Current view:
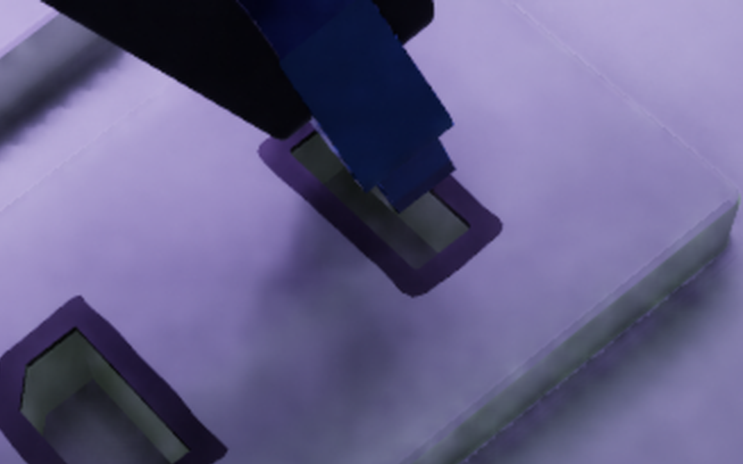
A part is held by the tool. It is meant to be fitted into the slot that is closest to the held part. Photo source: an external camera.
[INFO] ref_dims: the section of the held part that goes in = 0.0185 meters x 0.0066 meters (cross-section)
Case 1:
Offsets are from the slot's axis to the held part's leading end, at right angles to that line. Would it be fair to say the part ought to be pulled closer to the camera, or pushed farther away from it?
pulled
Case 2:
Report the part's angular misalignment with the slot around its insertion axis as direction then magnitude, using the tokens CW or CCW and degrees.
CW 8.9
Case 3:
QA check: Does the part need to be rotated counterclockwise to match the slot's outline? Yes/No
Yes
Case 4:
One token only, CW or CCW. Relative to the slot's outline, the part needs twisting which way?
CCW
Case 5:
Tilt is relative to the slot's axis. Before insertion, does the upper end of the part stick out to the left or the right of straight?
left
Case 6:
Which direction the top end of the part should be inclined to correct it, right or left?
It should be inclined to the right.
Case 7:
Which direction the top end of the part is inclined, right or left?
It is inclined to the left.
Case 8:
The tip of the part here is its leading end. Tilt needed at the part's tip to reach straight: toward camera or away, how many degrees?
Toward, 7.9°
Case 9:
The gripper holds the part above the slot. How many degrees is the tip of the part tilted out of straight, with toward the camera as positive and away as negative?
-7.9°
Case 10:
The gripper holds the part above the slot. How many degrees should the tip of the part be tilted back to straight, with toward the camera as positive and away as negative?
+7.9°
